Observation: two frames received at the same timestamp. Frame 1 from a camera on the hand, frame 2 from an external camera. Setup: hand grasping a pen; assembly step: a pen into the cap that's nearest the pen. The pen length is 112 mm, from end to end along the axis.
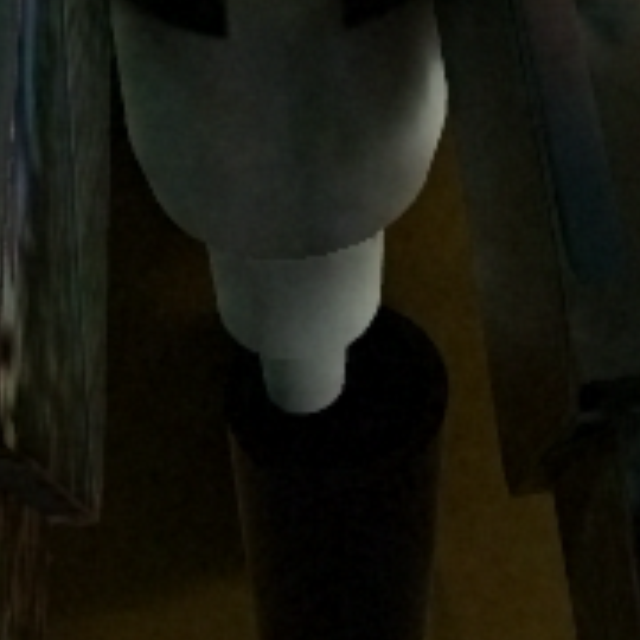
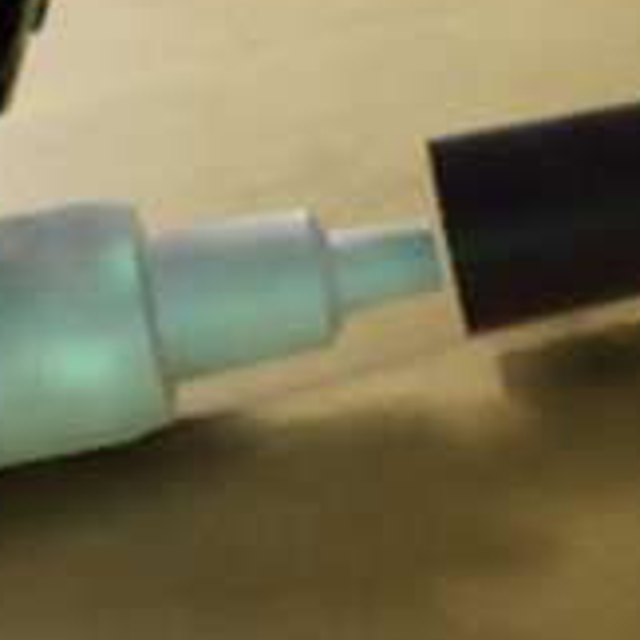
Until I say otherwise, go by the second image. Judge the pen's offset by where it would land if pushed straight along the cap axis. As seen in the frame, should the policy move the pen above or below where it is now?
Above

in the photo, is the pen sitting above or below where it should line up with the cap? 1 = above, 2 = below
2

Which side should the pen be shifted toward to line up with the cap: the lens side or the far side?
the far side
